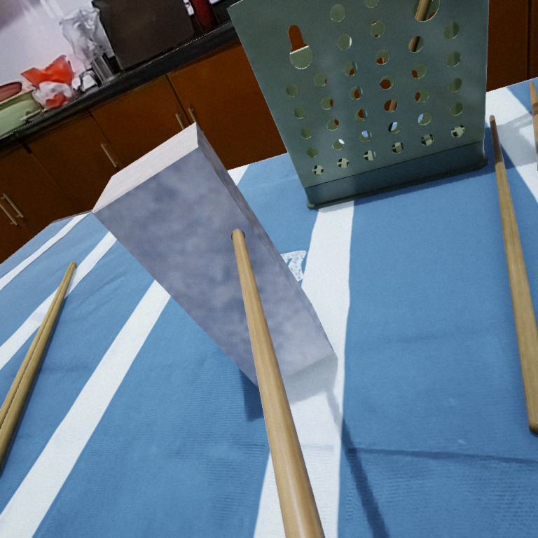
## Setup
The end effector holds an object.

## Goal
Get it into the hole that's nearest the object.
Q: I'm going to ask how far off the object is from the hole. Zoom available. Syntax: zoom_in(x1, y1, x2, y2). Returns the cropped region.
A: zoom_in(180, 190, 280, 290)
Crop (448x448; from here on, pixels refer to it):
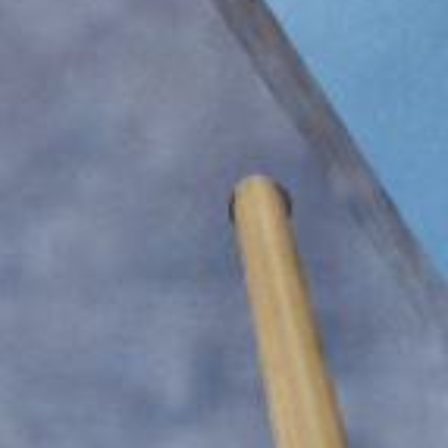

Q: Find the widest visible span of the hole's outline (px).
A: 65 px

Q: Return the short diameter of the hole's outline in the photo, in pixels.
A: 57 px

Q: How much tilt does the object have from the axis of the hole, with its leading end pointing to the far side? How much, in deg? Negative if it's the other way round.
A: -3.2

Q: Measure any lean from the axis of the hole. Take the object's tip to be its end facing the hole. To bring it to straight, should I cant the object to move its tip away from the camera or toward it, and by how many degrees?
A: Tip away from the camera, 3.2°

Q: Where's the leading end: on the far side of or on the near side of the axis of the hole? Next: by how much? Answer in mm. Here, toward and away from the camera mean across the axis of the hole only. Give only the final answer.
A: Near side, 3.2 mm

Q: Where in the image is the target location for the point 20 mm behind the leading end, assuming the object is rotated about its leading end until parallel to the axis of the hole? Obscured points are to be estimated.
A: [288, 320]

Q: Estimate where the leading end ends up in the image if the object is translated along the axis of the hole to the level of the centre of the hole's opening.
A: [250, 172]

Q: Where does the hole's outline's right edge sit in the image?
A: [291, 201]

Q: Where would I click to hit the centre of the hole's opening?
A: [260, 208]

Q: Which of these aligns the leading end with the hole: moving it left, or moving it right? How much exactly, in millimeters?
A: 0.0 mm

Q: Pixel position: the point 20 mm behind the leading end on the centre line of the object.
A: [287, 335]

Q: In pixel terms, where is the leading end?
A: [254, 188]

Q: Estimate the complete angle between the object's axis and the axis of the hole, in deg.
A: 3.3 degrees
